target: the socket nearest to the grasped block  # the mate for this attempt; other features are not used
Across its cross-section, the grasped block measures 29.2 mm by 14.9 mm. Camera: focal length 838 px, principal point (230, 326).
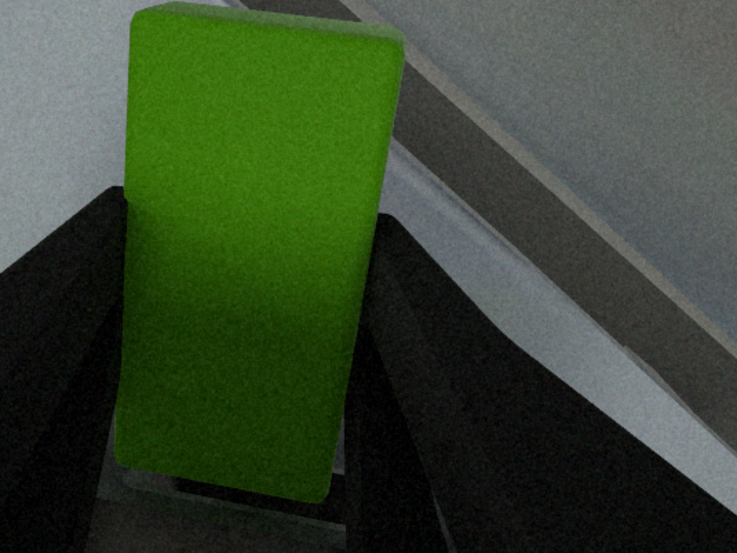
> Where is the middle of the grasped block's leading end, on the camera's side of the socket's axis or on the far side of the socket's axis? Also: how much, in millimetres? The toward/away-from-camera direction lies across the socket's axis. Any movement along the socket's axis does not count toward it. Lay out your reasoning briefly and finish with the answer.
Leading end at (226, 459), socket at (265, 482)
Gap along the axis ≈ 2.8 mm
Pushed straight in, it lands at (224, 477)
Its miss has a component of 0.1 px away from the camera
Scale that way ≈ 3.01 px/mm
Offset = 0.1 / 3.01 = 0.0 mm
So: 0.0 mm

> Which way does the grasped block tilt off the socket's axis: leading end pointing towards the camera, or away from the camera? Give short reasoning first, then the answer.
If it were straight, the grasped block would be seen about 67° from end-on
It's seen about 55° from end-on
Its rear end leans 67 - 55 = 12° towards the camera, so its leading end points away from the camera
So: Away

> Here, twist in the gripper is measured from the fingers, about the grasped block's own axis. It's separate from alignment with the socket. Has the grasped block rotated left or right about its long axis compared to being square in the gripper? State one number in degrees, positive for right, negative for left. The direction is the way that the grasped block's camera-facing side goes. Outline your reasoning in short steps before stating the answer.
Across its leading end, its midline runs from (126, 439) to (329, 478)
Square in the fingers, that would run from (123, 448) to (329, 469)
So it's rolled about 9° left
So: -9

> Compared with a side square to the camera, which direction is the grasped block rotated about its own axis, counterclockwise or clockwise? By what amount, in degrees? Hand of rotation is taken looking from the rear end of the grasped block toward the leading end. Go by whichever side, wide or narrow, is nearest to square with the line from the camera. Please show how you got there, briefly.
Across its leading end, its midline runs from (126, 439) to (329, 478)
Square to the camera, that would run from (123, 447) to (330, 470)
So it's rolled about 8° clockwise
So: Clockwise, 8°

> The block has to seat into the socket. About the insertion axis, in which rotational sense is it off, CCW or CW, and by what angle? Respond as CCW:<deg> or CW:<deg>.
CCW:4

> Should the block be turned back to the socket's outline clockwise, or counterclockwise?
clockwise

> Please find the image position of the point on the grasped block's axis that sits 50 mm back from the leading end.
(266, 93)

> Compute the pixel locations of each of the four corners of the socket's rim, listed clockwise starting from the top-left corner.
(179, 443), (377, 481), (368, 529), (144, 484)

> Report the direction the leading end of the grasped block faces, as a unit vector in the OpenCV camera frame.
[-0.09, 0.90, 0.43]

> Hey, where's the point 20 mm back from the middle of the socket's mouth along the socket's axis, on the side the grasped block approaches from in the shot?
(282, 345)

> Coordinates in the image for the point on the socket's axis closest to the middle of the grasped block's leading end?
(267, 464)

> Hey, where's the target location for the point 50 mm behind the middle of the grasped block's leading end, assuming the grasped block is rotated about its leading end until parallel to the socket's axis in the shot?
(267, 87)
